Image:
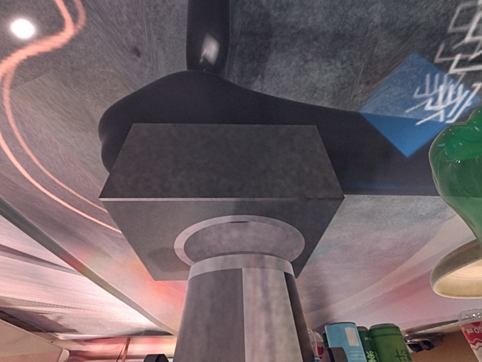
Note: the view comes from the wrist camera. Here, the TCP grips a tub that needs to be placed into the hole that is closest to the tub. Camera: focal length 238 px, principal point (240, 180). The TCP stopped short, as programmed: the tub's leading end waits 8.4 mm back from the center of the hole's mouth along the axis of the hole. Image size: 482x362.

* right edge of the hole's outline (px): (294, 249)
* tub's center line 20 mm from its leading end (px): (242, 309)
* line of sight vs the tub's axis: 75°
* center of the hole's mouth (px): (239, 250)
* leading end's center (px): (241, 266)
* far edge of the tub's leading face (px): (241, 278)
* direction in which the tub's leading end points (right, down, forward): [-0.03, -0.82, 0.57]

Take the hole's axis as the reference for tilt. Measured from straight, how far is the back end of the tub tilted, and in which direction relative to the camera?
7°, away from the camera
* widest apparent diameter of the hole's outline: 112 px
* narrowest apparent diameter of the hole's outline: 50 px
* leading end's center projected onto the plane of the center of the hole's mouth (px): (240, 251)

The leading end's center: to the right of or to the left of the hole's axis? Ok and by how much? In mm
0.4 mm right
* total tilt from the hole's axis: 7°
